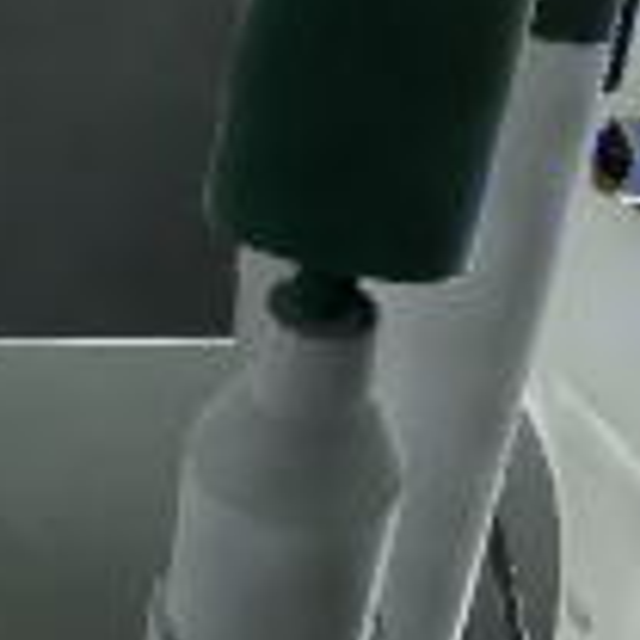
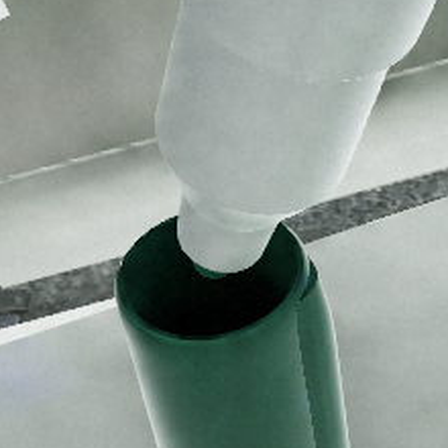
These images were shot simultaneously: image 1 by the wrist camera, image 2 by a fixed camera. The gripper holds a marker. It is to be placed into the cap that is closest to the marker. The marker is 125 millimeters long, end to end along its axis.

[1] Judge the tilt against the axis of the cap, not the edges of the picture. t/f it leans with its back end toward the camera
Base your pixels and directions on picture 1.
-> false

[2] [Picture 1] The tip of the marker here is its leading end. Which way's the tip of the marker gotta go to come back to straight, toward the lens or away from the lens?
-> Away

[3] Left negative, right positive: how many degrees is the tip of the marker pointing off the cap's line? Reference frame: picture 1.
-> -2°

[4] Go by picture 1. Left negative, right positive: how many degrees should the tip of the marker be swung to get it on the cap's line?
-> 2°

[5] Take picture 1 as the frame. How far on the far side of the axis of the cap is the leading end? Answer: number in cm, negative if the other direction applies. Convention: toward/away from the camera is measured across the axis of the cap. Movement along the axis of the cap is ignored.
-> 0.02

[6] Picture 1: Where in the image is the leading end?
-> x=331, y=249

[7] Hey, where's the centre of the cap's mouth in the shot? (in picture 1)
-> x=335, y=241

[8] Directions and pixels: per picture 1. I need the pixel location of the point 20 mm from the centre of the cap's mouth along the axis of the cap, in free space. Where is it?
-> x=270, y=550

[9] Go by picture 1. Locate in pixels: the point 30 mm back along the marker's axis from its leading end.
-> x=272, y=613

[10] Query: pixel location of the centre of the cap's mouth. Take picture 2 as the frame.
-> x=209, y=272

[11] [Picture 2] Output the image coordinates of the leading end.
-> x=210, y=268

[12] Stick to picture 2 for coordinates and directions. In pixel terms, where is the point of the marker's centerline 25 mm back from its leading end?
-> x=283, y=44

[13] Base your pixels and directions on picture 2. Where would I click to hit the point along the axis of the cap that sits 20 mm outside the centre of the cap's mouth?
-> x=173, y=70

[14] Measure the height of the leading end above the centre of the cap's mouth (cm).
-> 0.06 cm

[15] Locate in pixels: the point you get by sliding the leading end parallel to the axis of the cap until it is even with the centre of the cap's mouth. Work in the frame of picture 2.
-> x=211, y=273

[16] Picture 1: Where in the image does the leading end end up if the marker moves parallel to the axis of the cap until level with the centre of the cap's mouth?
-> x=333, y=240

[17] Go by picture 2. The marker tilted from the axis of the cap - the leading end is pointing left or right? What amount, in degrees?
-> left, 17°
